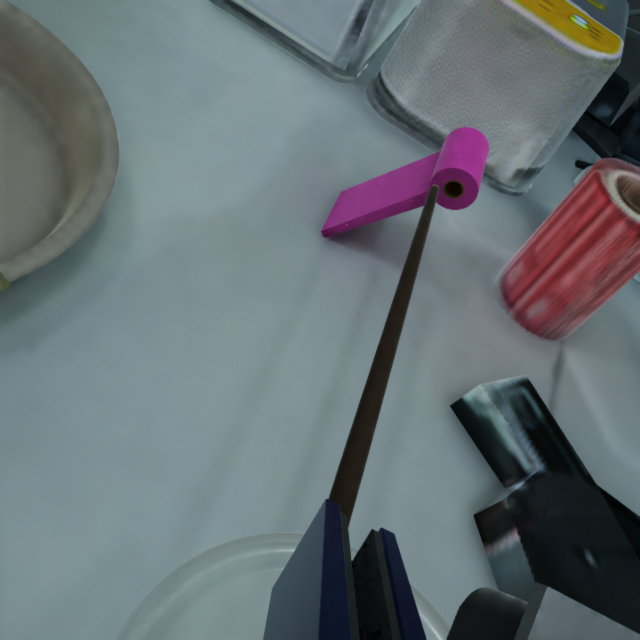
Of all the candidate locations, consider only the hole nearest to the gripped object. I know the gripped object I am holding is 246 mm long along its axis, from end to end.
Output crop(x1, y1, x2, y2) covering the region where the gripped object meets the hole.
crop(390, 120, 510, 240)
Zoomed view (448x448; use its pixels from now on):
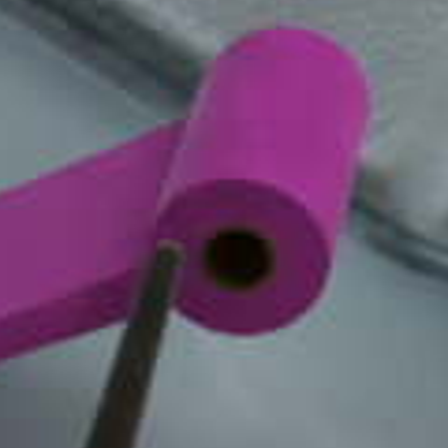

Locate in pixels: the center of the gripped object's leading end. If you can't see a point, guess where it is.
(167, 253)

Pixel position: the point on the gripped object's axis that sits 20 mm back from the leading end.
(139, 347)

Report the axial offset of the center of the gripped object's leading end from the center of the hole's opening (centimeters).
1.12

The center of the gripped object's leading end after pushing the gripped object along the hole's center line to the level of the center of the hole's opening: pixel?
(184, 203)

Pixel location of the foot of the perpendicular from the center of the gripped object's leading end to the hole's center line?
(222, 309)

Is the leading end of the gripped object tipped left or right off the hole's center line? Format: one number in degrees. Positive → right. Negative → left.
-1

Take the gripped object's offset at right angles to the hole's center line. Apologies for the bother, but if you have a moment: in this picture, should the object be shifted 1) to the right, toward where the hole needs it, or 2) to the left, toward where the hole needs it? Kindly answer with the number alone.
1

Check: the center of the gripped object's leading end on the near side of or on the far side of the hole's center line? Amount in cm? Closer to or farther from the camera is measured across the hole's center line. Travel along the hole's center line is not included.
0.51 cm to the near side
